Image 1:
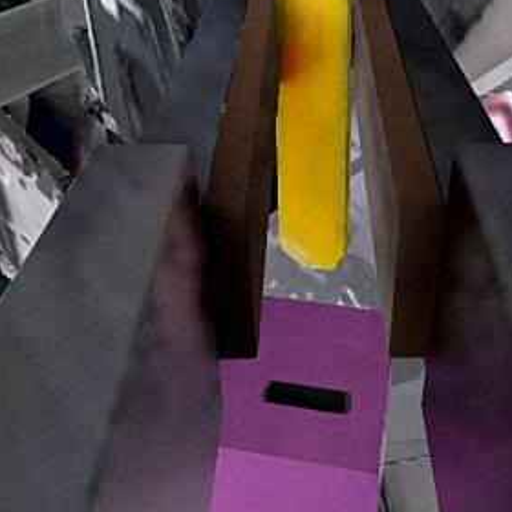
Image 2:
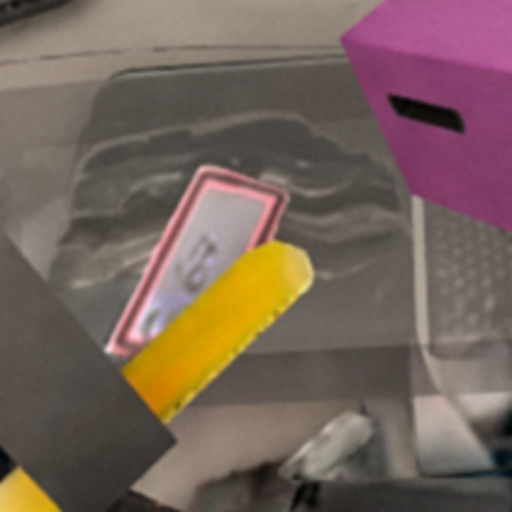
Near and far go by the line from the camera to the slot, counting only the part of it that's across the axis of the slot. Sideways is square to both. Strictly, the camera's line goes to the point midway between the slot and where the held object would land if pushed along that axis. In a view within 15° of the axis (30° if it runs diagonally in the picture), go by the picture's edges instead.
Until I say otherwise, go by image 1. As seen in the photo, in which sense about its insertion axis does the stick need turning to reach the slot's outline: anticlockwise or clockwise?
anticlockwise
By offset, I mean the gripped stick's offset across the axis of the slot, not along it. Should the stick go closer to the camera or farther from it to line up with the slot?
Closer
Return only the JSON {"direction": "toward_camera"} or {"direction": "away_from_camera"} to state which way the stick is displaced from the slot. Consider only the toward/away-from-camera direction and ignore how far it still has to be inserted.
{"direction": "away_from_camera"}
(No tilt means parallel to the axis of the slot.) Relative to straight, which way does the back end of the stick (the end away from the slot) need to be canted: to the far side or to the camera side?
Camera side
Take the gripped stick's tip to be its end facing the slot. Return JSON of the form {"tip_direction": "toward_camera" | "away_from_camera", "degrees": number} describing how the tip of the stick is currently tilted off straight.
{"tip_direction": "toward_camera", "degrees": 2}
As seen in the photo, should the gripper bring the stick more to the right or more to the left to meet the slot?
It should bring it more to the left.
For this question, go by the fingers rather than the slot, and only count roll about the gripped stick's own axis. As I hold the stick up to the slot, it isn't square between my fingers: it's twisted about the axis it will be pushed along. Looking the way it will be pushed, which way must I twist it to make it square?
Counterclockwise
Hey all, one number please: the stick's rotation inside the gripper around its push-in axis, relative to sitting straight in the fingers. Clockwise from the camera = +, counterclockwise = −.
27°
